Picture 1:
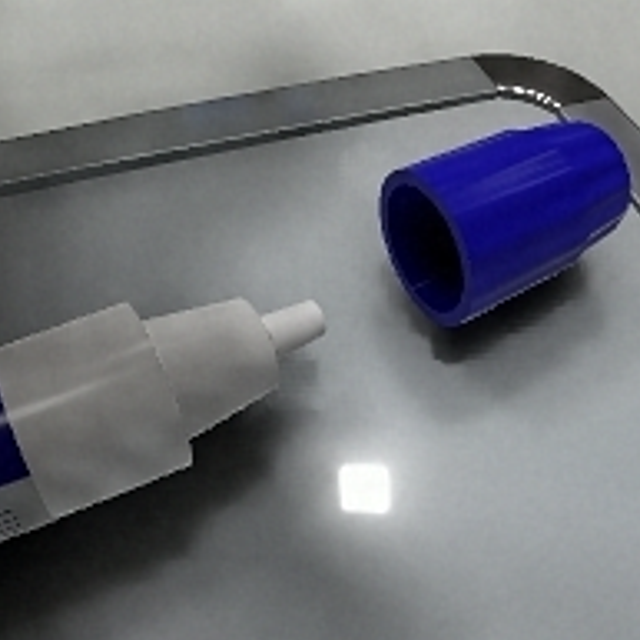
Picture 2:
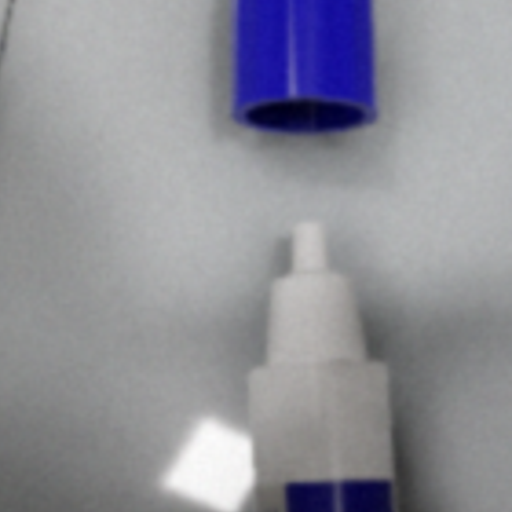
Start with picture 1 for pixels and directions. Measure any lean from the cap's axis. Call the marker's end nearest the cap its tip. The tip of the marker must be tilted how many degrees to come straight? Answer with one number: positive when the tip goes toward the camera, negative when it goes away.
+4°
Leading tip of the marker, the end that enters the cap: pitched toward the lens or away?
Away
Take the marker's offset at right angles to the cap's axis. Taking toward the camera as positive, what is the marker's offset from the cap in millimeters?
-2.0 mm
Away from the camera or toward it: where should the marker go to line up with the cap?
Toward it
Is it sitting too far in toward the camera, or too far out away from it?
Too far out away from it
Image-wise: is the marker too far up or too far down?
Too far down
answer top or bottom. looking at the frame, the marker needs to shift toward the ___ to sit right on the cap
top
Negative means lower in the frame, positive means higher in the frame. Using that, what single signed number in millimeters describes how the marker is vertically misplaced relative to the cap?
-2.4 mm
